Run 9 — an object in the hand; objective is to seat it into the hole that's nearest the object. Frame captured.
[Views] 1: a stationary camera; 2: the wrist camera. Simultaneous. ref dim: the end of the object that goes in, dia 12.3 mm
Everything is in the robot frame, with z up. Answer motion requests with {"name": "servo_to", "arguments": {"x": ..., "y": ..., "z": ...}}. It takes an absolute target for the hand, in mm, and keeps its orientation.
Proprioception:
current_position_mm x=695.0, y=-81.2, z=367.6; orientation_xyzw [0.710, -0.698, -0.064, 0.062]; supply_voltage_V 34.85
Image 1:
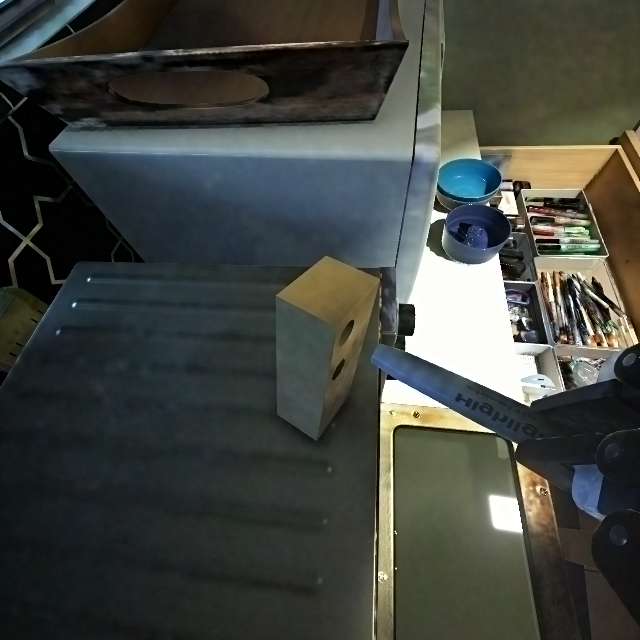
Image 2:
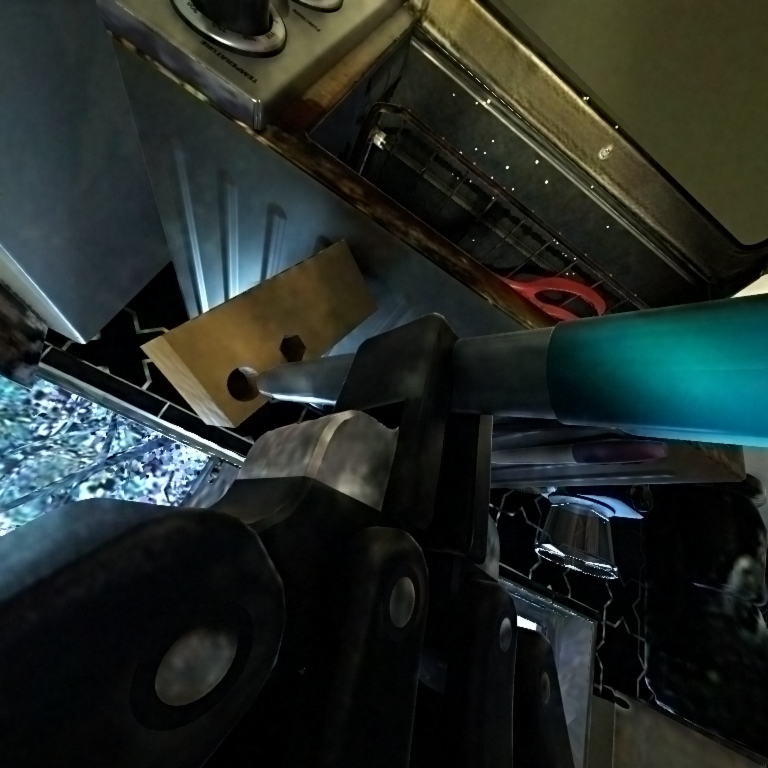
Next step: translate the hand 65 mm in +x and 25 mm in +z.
{"name": "servo_to", "arguments": {"x": 760.0, "y": -81.2, "z": 392.6}}
